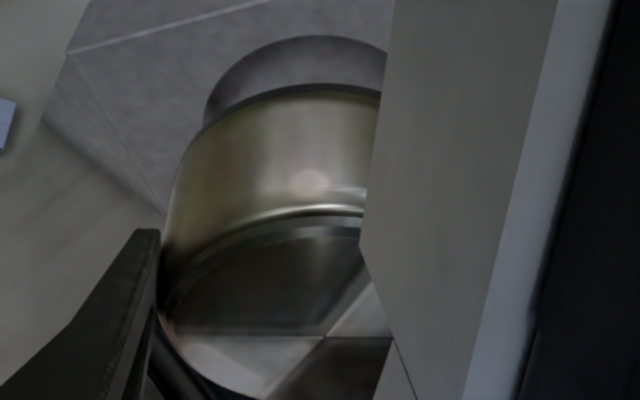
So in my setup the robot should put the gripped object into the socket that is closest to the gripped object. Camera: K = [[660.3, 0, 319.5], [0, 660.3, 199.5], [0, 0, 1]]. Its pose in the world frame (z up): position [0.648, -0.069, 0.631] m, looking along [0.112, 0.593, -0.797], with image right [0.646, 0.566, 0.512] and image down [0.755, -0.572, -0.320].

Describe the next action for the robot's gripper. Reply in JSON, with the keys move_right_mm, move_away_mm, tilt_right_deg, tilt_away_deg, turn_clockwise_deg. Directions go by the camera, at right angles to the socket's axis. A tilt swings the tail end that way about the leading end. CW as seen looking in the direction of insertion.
{"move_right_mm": -0.3, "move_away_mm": 16.5, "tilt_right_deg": 0, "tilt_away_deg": -2, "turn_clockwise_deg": 0}
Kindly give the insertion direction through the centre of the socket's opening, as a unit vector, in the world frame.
[-0.45, 0.81, -0.37]
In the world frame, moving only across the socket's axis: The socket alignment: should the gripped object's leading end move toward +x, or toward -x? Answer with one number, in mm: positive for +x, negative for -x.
10.4
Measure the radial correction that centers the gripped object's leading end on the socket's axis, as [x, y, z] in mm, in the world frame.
[10.4, -0.1, -12.8]
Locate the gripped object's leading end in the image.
(321, 202)
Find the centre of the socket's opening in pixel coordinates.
(317, 137)
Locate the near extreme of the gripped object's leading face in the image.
(317, 82)
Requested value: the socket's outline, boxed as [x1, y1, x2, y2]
[202, 34, 432, 218]
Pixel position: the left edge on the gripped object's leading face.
(176, 206)
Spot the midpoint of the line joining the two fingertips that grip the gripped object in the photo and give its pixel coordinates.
(326, 257)
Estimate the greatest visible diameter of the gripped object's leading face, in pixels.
293
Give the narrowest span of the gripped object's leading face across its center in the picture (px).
206
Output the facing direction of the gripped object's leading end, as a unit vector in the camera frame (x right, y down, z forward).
[-0.02, -0.71, 0.70]
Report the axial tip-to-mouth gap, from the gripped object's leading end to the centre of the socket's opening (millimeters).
46.6
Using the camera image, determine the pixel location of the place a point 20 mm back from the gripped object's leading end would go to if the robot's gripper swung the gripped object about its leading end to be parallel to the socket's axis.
(323, 264)
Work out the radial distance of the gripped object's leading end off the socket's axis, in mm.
16.5
